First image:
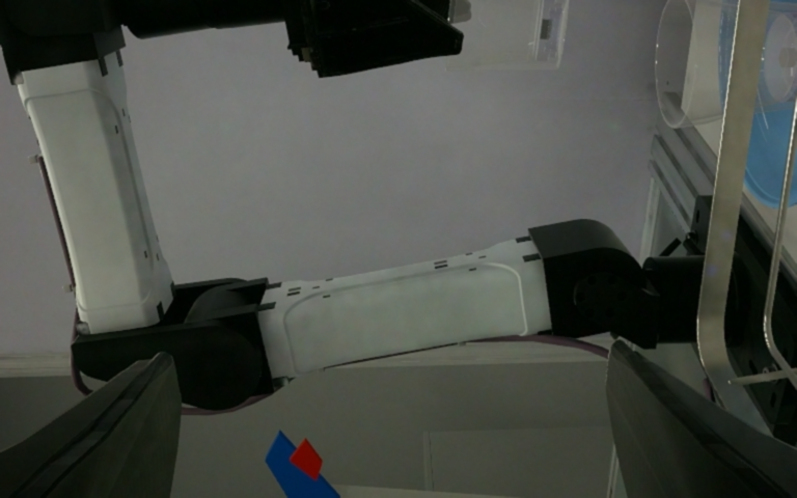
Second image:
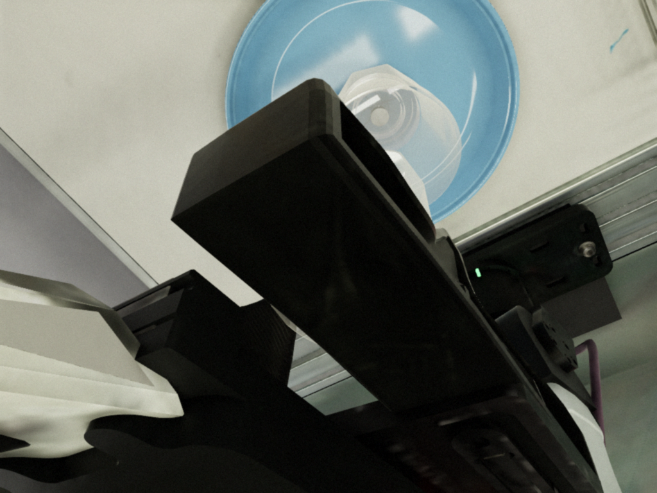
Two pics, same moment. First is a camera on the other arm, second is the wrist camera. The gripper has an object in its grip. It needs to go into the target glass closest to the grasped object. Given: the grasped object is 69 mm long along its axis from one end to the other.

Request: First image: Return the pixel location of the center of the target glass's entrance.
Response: (674, 61)

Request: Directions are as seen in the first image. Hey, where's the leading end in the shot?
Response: (563, 31)

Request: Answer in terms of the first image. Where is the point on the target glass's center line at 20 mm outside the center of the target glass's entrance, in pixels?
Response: (641, 62)

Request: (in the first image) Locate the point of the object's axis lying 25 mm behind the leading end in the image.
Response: (522, 27)

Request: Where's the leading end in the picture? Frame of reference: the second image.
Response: (371, 192)

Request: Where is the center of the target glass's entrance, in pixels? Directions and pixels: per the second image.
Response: (389, 156)

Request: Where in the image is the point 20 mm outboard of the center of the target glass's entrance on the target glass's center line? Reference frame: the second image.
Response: (393, 171)

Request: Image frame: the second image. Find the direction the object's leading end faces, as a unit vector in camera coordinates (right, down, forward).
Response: [0.17, -0.55, 0.81]

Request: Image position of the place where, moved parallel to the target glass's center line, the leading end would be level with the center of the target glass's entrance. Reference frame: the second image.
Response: (363, 135)

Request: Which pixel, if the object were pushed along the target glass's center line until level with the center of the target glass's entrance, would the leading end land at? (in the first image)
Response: (675, 27)

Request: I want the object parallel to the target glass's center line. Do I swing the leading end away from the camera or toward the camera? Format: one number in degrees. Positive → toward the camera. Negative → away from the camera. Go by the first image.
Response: -7

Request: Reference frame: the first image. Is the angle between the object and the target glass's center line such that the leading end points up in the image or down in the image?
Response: down

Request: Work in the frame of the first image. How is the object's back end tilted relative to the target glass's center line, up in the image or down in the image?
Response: up
